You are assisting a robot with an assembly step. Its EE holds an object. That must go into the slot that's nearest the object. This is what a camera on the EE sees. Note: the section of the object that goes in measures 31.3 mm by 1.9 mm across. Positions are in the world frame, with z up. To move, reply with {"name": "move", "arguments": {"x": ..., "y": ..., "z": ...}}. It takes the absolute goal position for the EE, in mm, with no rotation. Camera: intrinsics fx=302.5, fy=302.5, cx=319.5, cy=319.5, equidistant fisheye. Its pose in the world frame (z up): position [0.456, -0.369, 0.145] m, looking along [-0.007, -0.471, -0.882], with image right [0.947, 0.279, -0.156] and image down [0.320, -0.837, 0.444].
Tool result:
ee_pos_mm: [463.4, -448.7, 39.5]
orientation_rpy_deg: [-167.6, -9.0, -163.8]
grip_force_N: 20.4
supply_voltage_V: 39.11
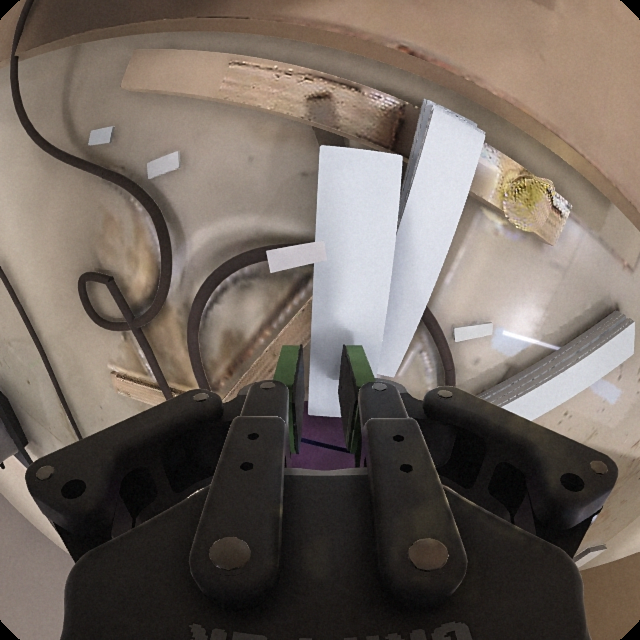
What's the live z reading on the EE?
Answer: 39.5
